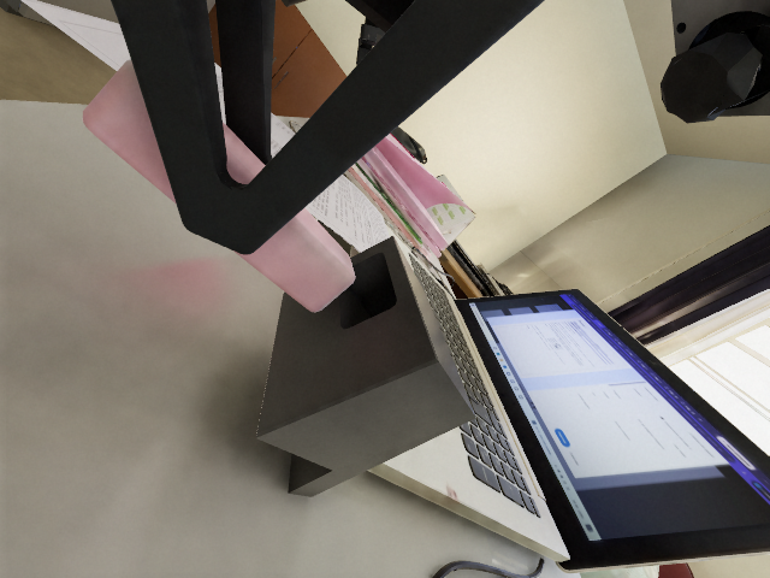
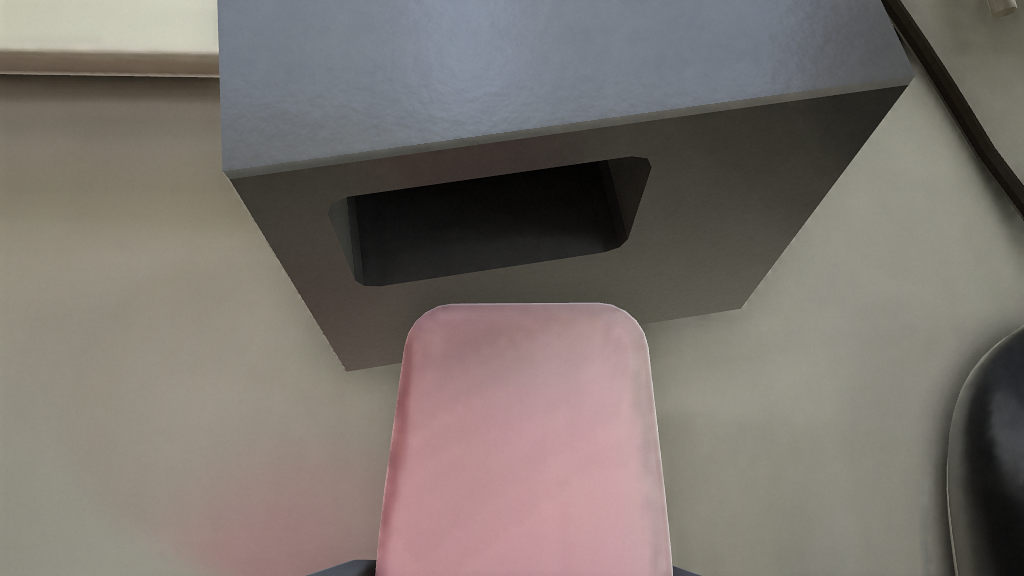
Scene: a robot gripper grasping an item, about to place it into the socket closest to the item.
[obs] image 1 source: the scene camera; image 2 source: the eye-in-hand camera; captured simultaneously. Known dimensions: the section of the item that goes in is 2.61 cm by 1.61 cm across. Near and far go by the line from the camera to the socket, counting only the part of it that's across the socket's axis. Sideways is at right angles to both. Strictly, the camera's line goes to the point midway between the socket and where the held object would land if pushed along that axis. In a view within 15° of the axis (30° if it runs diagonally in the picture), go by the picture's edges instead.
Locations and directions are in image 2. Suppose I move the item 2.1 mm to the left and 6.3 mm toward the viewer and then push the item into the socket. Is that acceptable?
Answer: No. Swing the item's back end 11° to the right and 10° toward the viewer, pivoting on its leading end. Turn it 11° clockwise, as seen from its back end. Then make that move, and push it straight in.
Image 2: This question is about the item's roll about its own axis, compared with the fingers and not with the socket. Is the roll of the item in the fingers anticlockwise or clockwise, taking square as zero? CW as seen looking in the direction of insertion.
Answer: anticlockwise
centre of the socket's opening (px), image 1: [364, 287]
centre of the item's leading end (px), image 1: [336, 286]
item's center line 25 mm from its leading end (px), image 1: [271, 224]
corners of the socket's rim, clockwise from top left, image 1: [338, 273], [383, 250], [398, 304], [340, 331]
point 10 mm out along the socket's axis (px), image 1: [348, 265]
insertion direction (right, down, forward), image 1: [0.44, 0.64, 0.63]
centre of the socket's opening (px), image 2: [492, 228]
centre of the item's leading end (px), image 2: [530, 313]
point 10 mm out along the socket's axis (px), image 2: [510, 324]
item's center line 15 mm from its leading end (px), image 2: [530, 468]
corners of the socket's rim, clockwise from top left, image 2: [321, 200], [656, 152], [625, 249], [359, 289]
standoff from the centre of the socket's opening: 7.0 mm
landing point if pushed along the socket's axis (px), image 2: [518, 251]
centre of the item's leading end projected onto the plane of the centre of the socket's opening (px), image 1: [348, 300]
